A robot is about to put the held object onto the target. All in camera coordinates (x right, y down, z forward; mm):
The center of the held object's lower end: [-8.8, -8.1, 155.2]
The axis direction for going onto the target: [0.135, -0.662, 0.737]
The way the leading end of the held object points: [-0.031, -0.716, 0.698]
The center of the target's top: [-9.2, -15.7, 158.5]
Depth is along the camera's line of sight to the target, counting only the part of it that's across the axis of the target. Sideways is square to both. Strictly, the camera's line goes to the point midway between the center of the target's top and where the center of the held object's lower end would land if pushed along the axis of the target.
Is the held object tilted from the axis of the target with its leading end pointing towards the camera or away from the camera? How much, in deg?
1° towards
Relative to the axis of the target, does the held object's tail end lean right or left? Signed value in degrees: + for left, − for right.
-10
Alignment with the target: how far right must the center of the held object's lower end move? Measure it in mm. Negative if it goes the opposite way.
-2
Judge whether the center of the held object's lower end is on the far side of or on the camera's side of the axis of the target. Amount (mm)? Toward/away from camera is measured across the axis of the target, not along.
3 mm to the far side
